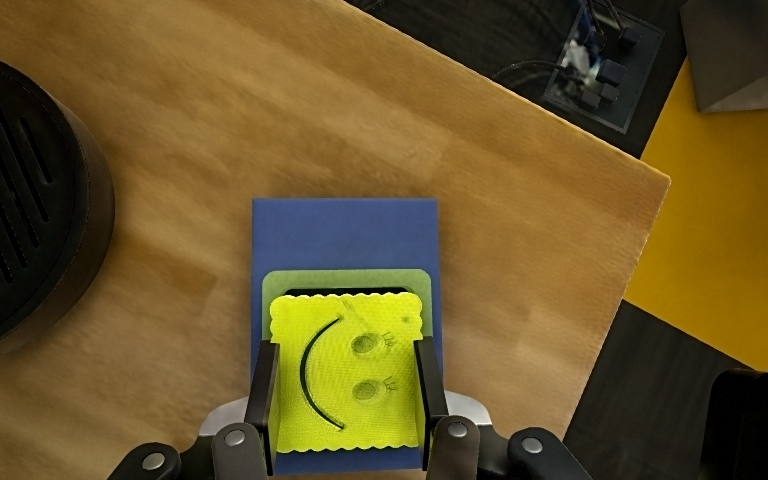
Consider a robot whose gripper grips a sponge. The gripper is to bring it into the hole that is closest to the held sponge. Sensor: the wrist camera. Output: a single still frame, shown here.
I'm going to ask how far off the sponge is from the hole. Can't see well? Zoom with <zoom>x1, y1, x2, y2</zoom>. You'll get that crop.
<zoom>200, 220, 460, 480</zoom>
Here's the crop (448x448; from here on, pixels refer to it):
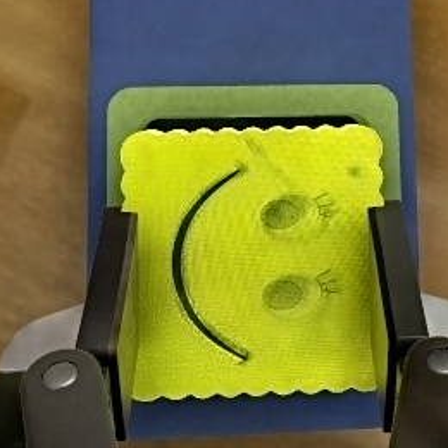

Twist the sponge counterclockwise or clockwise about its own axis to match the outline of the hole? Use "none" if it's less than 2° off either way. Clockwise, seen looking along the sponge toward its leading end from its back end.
none

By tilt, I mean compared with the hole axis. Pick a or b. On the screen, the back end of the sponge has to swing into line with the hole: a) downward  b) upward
b

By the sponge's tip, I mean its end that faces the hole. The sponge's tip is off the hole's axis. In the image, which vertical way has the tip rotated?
Up

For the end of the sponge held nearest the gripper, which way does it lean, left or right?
left

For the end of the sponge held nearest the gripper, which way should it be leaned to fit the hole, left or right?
right

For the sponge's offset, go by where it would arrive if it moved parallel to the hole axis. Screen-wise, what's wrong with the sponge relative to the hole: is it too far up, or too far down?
It's too far down on the screen.

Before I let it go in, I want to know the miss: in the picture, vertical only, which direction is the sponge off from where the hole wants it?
Down

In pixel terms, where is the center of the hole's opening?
[256, 233]

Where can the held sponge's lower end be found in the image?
[255, 244]

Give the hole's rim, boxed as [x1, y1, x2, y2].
[135, 112, 377, 361]

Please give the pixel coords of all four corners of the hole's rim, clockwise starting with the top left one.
[136, 116], [370, 112], [377, 351], [135, 361]

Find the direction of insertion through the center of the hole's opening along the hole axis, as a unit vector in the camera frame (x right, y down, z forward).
[-0.10, 0.13, 0.99]

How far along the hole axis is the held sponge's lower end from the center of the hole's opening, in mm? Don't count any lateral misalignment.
Unclear when looking along the axis: roughly 0 to 9 mm. A side view would settle it.

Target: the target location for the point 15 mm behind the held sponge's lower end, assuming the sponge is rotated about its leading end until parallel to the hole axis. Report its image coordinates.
[257, 251]

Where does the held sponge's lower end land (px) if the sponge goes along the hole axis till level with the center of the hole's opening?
[254, 243]
